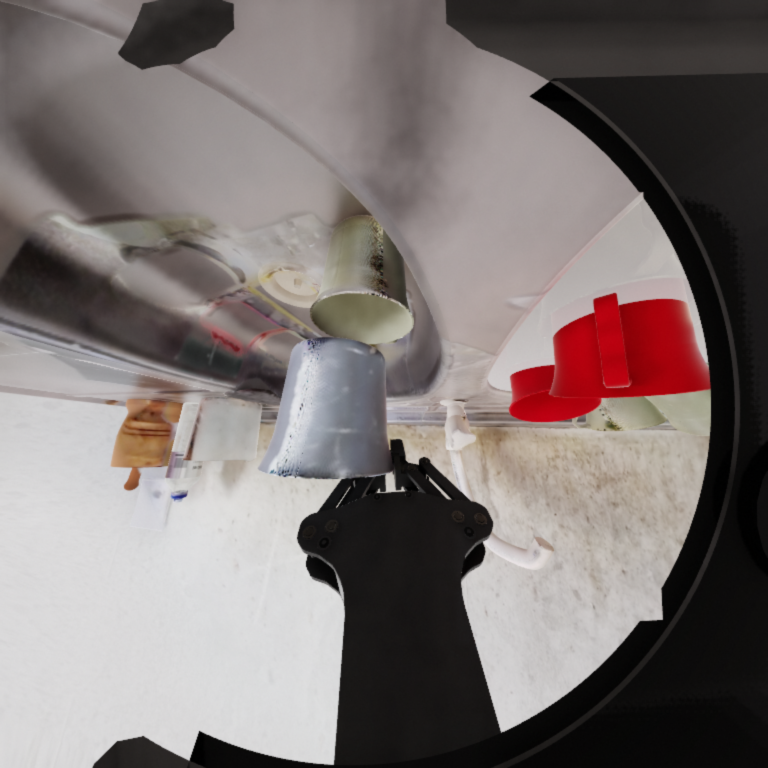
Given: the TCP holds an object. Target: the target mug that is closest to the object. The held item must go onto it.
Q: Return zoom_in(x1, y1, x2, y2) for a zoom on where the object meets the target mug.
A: zoom_in(120, 190, 480, 550)
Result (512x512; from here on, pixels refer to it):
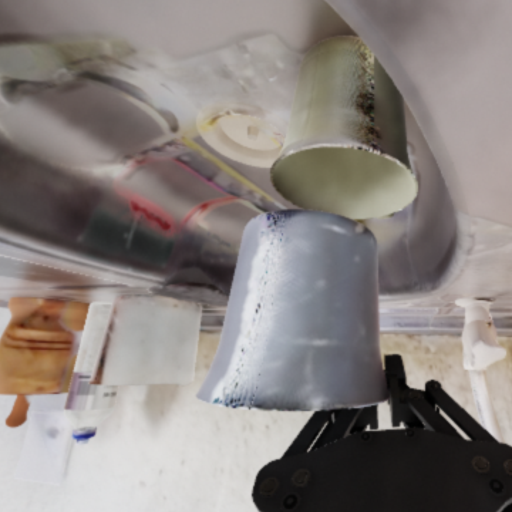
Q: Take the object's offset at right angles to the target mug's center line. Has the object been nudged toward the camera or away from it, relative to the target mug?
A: Toward it
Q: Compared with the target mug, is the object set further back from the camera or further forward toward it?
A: Further forward
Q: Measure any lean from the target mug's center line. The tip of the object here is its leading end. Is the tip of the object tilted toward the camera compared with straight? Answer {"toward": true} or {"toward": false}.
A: {"toward": true}
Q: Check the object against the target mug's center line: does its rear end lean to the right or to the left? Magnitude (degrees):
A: right, 0.2°
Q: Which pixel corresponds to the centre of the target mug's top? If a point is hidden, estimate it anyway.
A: x=345, y=190
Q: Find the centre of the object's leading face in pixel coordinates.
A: x=314, y=229
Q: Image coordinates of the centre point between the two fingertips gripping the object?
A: x=379, y=359
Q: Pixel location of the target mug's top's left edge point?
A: x=270, y=182
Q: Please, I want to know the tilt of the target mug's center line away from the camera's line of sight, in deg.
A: 61.5°
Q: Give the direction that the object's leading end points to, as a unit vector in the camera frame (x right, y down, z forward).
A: [0.03, -0.98, 0.21]
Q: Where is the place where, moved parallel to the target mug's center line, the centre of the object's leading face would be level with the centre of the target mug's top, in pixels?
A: x=318, y=176
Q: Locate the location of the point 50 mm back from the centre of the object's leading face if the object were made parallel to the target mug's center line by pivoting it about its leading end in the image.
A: x=306, y=322
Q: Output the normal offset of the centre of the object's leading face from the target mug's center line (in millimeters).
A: 20 mm
